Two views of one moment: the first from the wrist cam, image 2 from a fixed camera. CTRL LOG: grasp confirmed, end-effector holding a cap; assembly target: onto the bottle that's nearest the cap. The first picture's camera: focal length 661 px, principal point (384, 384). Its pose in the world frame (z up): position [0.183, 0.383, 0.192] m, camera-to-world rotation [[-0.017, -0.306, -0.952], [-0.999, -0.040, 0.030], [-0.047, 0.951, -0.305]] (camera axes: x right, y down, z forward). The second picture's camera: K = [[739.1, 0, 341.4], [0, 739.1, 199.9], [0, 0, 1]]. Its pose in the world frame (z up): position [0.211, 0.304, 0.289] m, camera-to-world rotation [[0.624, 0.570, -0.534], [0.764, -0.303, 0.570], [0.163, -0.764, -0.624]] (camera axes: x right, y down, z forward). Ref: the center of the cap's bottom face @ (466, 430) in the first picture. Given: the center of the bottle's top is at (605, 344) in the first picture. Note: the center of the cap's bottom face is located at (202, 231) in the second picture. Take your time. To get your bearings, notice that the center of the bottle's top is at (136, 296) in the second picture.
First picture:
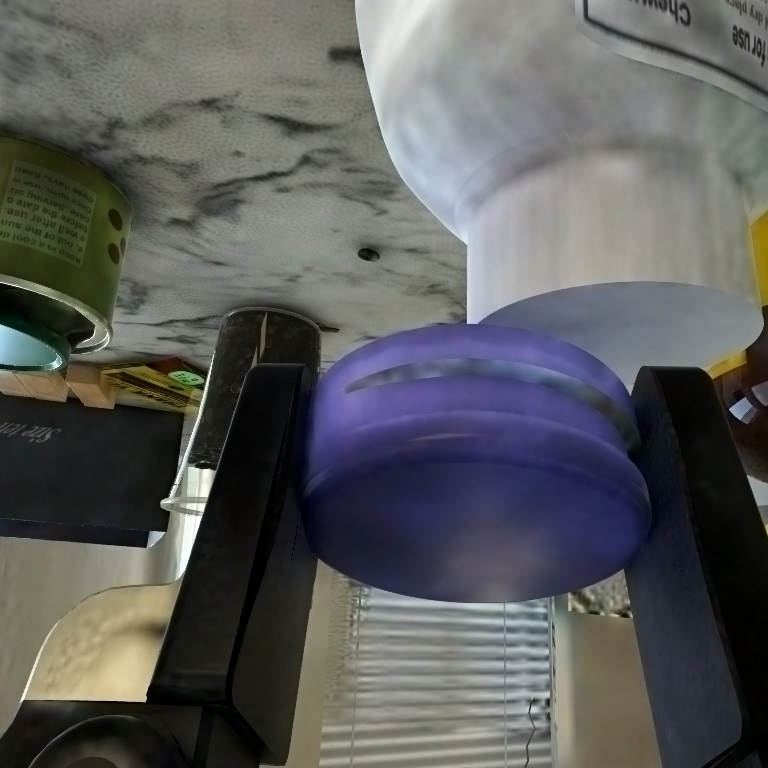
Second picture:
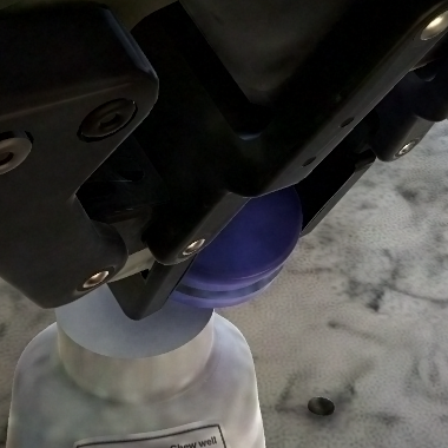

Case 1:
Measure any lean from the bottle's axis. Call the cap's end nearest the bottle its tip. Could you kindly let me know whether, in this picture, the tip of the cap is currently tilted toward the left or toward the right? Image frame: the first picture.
The tip is tilted toward the left.
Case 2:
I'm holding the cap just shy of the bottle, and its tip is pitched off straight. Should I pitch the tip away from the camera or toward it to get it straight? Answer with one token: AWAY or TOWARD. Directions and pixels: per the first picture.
TOWARD
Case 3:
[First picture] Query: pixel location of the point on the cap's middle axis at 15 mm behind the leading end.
(468, 545)
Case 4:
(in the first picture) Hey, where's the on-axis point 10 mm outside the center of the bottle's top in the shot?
(610, 421)
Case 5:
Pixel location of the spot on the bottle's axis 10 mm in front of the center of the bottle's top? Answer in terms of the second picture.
(136, 265)
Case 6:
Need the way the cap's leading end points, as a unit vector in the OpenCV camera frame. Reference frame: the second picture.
[-0.37, 0.54, 0.76]
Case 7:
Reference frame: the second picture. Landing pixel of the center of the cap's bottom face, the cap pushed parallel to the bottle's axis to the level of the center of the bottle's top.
(200, 266)
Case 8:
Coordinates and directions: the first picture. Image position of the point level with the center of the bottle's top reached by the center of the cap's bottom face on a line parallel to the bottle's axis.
(467, 342)
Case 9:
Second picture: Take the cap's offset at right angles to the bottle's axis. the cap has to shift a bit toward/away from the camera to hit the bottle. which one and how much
toward, 10 mm
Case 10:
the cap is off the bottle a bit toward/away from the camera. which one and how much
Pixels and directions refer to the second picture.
away, 10 mm
